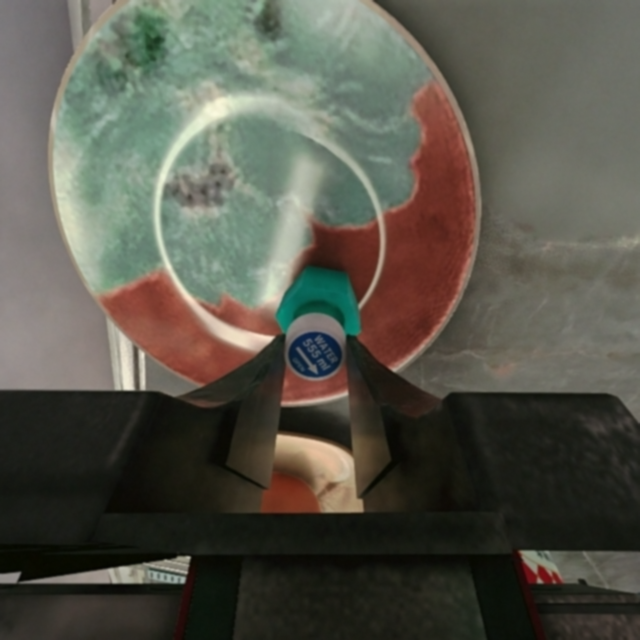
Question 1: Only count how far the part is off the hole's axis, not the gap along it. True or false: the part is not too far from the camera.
True

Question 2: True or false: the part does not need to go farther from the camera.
False

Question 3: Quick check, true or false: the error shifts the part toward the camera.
True

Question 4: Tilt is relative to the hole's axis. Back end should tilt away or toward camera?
away

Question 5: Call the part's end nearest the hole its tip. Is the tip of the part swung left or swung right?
It's swung left.
